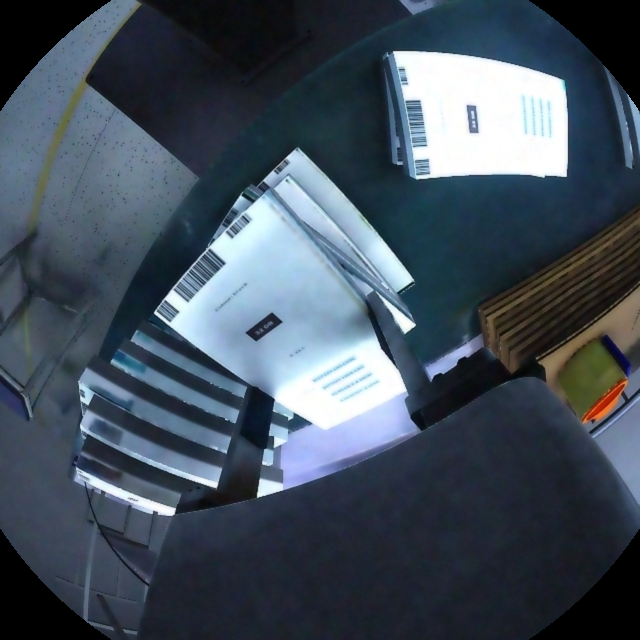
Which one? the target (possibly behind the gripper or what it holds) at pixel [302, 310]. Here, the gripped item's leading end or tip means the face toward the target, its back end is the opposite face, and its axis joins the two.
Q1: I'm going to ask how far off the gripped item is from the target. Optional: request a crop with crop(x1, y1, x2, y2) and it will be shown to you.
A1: crop(70, 110, 450, 490)
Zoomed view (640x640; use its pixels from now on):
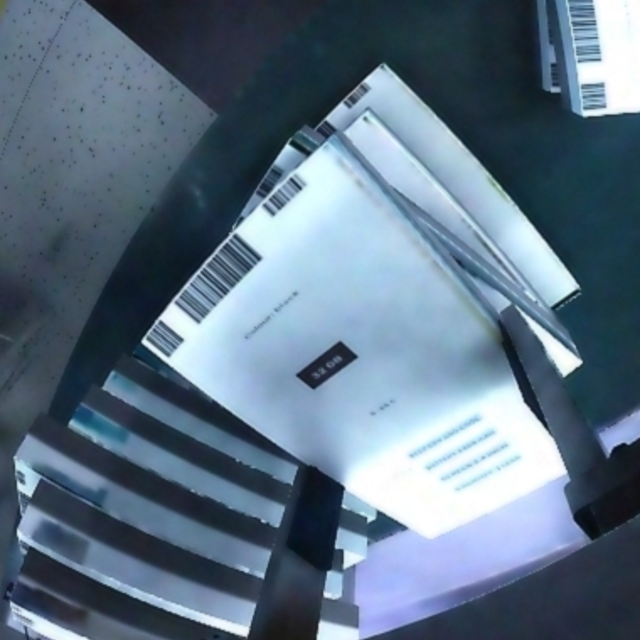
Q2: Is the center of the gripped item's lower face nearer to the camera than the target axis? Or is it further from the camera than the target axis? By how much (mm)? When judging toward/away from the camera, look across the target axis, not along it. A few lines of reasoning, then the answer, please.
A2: Leading end at (393, 367), target at (391, 338)
Gap along the axis ≈ 18.1 mm
Pushed straight on, it lands at (393, 338)
Its miss has a component of 0.2 px nearer to the camera
Scale that way ≈ 1.94 px/mm
Offset = 0.2 / 1.94 = 0.1 mm
Answer: 0.1 mm nearer
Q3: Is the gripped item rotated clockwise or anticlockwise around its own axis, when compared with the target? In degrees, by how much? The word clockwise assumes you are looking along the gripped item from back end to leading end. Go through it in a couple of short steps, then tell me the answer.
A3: Across its leading end, its midline runs from (314, 421) to (489, 302)
Matched to the target, that would run from (330, 430) to (474, 286)
So it's rolled about 11° clockwise
Answer: 11° clockwise
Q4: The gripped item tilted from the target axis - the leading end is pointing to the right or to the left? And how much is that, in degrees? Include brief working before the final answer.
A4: Leading end at (393, 367)
20 mm back along its center line: (394, 403)
If it were straight, that would be at (393, 406)
The difference has a component of 0.9 px to the right
At about 2.92 px/mm, that's 0.9 / 2.92 = 0.3 mm
Its back end leans asin(0.3 / 20) = 1° that way, so its leading end points to the left
Answer: 1° left
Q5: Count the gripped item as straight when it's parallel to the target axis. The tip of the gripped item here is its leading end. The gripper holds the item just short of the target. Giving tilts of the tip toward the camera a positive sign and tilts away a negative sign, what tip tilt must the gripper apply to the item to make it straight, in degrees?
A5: +3°
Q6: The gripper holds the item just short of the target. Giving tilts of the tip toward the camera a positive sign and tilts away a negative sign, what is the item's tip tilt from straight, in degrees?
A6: -3°
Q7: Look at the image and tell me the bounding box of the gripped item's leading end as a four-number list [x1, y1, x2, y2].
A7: [168, 128, 578, 499]
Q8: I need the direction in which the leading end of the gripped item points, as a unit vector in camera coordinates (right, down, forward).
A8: [-0.06, -0.59, 0.80]
